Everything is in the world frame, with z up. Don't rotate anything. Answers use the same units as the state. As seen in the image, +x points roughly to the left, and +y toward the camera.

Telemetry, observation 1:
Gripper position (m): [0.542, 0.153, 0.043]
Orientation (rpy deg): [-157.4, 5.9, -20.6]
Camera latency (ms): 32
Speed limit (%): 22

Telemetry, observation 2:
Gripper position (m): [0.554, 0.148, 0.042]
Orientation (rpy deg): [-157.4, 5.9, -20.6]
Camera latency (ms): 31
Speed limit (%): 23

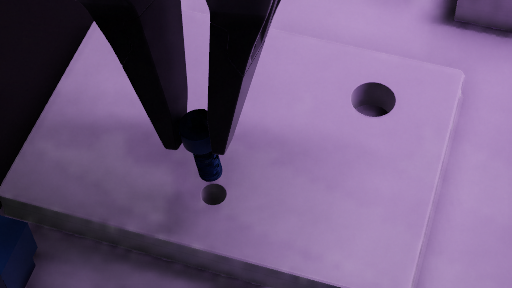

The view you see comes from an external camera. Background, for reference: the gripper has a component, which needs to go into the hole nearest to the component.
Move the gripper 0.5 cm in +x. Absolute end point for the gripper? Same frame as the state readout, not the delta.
[0.559, 0.148, 0.042]
